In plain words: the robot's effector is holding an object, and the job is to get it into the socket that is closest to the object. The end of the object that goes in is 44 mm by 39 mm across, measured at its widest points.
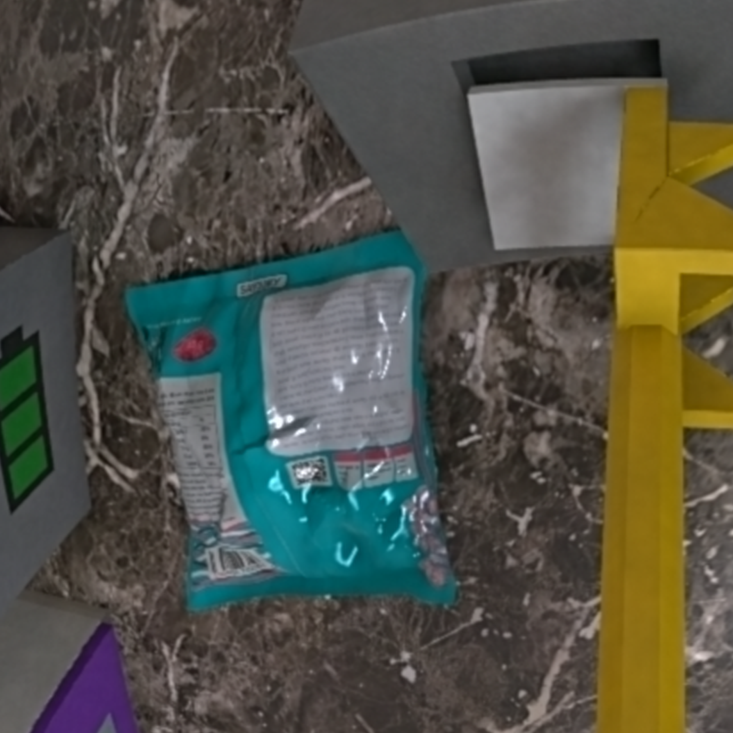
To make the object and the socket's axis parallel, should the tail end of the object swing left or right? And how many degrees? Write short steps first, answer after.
Leading end at (573,162)
50 mm back along its center line: (554,303)
If it were straight, that would be at (572,353)
The difference has a component of 17.4 px left
At about 5.39 px/mm, that's 17.4 / 5.39 = 3.2 mm
Its tail end leans asin(3.2 / 50) = 4° that way, so its leading end points right
=> Right, 4°
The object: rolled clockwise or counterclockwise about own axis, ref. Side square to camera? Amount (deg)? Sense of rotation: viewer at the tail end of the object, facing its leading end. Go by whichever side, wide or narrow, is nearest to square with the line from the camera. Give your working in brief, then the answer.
Across its leading end, its midline runs from (484,168) to (665,161)
Square to the camera, that would run from (483,156) to (663,173)
So it's rolled about 10° counterclockwise
=> Counterclockwise, 10°
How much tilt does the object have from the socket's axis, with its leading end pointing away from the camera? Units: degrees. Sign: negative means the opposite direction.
19
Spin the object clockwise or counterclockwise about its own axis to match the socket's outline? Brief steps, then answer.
Across its leading end, its midline runs from (484,168) to (665,161)
Matched to the socket, that would run from (485,172) to (665,157)
So it's rolled about 3° clockwise
=> Counterclockwise
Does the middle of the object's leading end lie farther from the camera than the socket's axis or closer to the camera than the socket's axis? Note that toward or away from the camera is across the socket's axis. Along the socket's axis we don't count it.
Farther
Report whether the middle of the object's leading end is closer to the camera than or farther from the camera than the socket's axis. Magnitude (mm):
Farther, 5.4 mm
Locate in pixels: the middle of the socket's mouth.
(568,115)
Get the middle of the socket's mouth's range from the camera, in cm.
19.6 cm
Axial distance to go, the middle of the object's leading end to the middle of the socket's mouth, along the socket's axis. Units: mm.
10.2 mm
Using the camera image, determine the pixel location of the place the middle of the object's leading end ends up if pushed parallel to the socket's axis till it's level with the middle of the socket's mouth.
(574,130)
